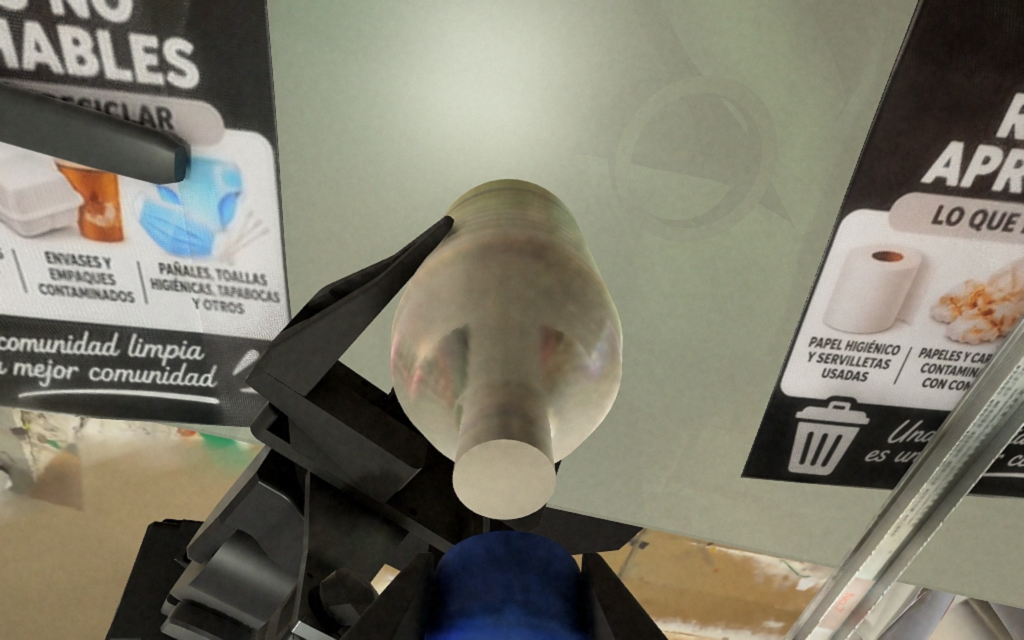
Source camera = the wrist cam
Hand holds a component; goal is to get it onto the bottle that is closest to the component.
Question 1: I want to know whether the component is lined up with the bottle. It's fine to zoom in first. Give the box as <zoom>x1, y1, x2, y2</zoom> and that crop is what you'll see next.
<zoom>300, 330, 610, 640</zoom>
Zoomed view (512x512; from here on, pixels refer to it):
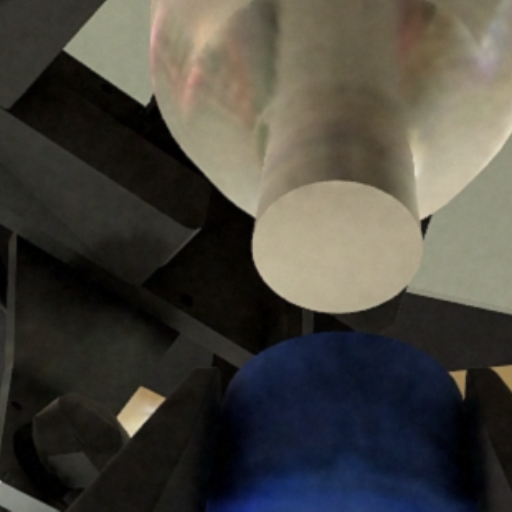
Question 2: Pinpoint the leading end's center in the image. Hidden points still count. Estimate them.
(343, 416)
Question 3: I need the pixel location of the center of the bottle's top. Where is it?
(337, 249)
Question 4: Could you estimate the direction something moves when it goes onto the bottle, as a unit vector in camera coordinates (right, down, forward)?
[0.00, -0.42, 0.91]
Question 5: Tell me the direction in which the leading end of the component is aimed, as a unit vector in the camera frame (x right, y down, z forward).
[0.00, -0.45, 0.89]
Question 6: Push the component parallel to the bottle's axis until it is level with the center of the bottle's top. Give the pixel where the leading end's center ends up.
(345, 264)
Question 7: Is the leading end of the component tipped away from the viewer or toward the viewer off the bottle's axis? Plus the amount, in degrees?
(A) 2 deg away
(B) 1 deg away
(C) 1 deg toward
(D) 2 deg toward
D
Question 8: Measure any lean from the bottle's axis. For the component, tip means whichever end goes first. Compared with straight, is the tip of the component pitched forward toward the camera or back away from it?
The tip is pitched forward toward the camera.
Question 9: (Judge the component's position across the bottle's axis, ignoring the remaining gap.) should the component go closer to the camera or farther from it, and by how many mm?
closer to the camera, 2.6 mm
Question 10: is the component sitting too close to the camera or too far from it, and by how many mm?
too far from the camera, 2.6 mm
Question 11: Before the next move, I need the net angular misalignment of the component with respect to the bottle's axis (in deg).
2 deg
